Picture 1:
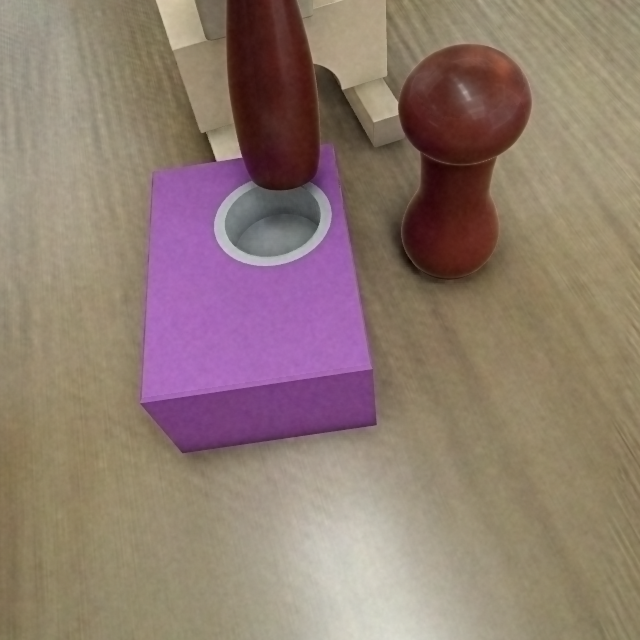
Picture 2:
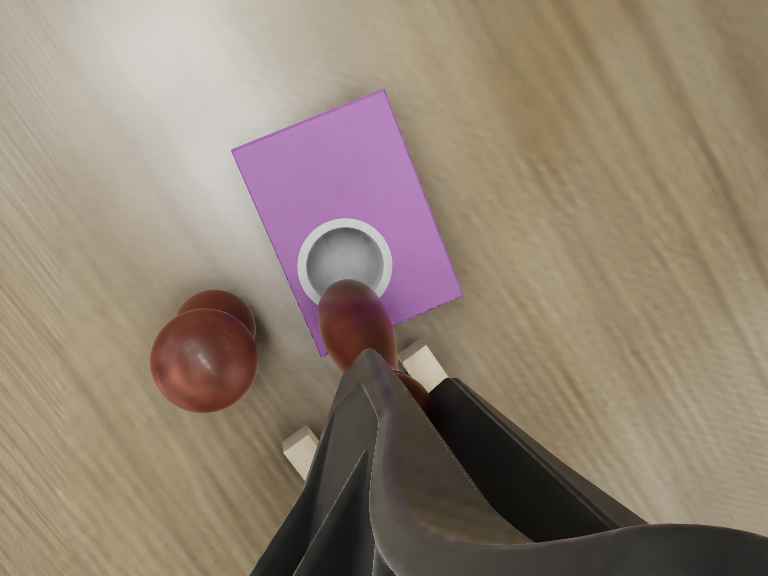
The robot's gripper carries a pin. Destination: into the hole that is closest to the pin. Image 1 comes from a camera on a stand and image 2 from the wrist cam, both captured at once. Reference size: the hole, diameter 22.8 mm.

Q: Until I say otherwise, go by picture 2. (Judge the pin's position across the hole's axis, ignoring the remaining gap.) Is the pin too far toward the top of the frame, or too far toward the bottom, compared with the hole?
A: Too far toward the bottom
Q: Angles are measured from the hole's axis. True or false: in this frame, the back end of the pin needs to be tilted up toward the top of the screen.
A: True
